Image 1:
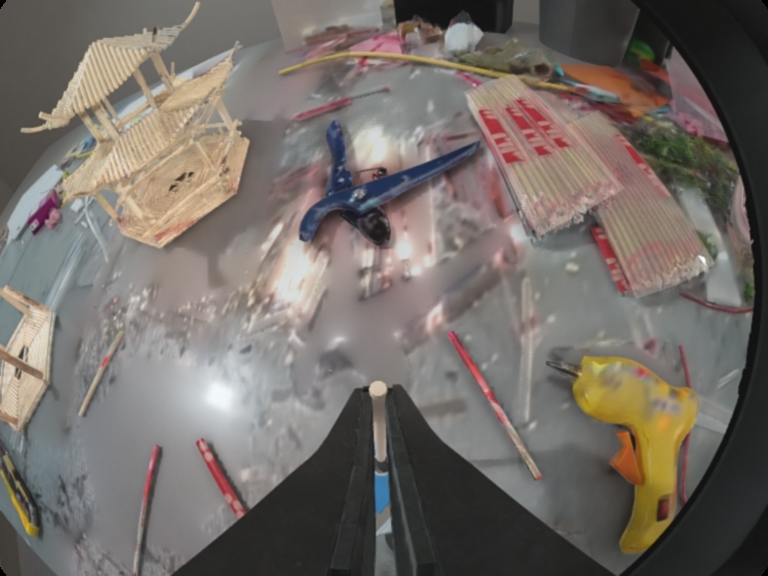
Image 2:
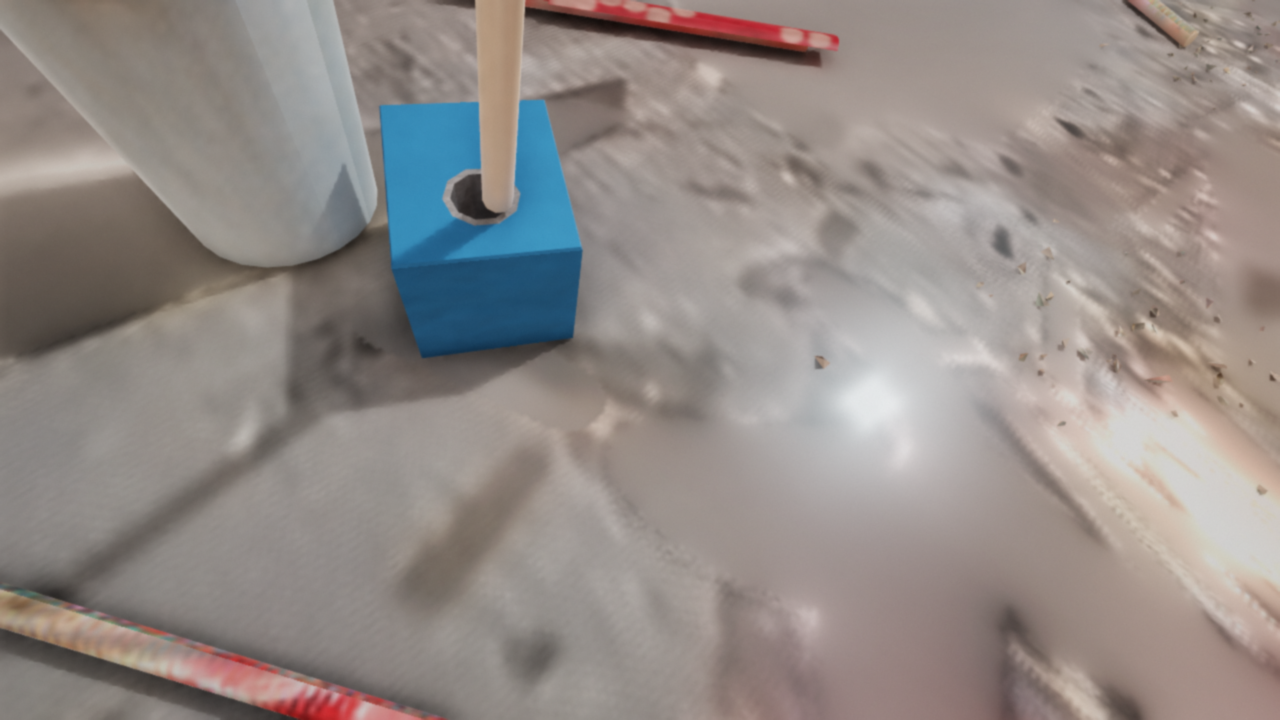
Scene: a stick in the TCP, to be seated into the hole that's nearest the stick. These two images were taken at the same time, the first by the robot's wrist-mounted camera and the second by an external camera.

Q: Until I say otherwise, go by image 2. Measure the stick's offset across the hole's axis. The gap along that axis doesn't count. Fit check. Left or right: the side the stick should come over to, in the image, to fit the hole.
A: Left
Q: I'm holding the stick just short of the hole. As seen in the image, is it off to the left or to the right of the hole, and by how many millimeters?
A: To the right, 2.5 mm
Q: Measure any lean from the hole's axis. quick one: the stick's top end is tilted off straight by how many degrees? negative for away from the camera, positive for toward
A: +13.3°
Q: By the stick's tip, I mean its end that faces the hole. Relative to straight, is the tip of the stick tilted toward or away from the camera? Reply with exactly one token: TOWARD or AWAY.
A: AWAY
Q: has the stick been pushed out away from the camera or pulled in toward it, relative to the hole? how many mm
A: pulled in toward the camera, 2.8 mm
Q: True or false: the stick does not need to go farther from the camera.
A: False
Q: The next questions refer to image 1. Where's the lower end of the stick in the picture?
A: (381, 457)
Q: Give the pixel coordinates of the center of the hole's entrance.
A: (381, 464)
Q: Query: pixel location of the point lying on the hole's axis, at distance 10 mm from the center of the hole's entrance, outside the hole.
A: (379, 464)
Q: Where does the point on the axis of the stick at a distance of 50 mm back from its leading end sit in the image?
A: (379, 430)
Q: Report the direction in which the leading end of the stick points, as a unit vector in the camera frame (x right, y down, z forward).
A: [0.00, 0.67, 0.75]
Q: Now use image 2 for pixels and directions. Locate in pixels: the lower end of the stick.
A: (497, 200)
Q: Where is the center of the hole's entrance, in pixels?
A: (481, 195)
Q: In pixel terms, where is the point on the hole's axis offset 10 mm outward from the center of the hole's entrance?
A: (476, 148)
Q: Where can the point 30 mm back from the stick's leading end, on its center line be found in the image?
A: (499, 64)
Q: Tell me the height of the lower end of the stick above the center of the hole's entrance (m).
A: 0.0017 m
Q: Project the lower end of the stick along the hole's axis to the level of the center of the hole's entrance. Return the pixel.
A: (498, 208)
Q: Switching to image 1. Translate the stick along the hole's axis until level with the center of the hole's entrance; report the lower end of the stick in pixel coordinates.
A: (381, 457)
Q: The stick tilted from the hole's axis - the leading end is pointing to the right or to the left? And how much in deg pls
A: left, 6.4°
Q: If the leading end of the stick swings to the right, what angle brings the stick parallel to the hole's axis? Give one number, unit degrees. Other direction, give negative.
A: +6.4
